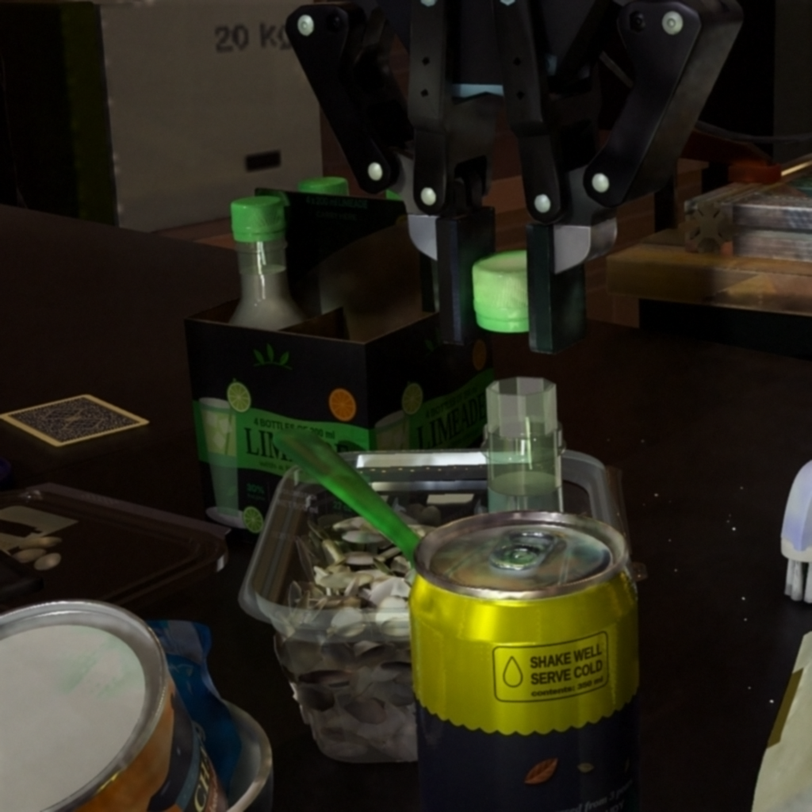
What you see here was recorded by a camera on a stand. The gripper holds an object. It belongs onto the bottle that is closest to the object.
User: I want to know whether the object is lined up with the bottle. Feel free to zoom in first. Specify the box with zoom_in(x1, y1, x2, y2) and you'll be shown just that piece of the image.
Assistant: zoom_in(400, 180, 620, 400)
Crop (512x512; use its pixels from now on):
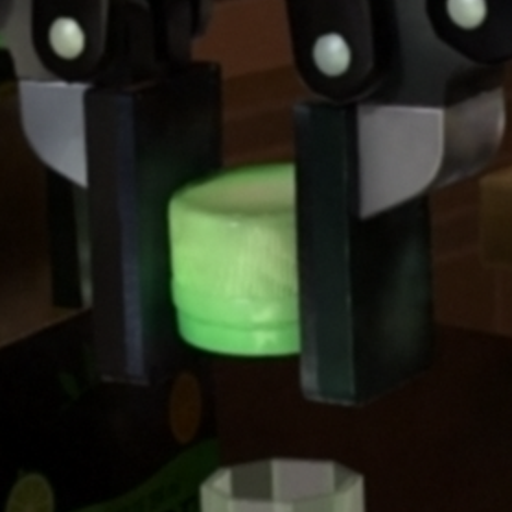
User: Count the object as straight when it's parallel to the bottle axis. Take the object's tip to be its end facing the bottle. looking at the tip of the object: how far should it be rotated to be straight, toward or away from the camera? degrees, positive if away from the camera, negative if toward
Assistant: -4°
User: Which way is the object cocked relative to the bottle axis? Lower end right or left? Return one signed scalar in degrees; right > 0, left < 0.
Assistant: 2
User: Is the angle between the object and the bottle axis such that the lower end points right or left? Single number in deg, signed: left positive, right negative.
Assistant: -2
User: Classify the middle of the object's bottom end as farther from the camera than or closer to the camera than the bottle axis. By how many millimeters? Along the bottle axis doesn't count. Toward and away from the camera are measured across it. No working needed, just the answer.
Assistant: 0.1 mm farther
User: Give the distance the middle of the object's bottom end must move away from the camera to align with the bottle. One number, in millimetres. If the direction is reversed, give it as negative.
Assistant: -0.1
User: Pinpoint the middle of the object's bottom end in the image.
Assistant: [277, 323]
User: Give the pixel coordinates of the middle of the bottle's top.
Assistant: [281, 480]
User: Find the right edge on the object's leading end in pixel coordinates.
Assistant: [375, 316]
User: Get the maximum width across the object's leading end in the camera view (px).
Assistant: 197
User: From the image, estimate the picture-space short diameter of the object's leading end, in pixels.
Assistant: 62
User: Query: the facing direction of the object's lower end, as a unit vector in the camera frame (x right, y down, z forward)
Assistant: [0.09, 0.93, 0.36]
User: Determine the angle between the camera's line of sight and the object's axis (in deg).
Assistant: 72
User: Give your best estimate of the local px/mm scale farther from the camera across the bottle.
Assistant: 2.2
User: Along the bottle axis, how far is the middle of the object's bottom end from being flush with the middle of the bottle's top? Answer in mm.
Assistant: 20.7 mm
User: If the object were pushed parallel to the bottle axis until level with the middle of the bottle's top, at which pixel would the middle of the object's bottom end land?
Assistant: [283, 480]
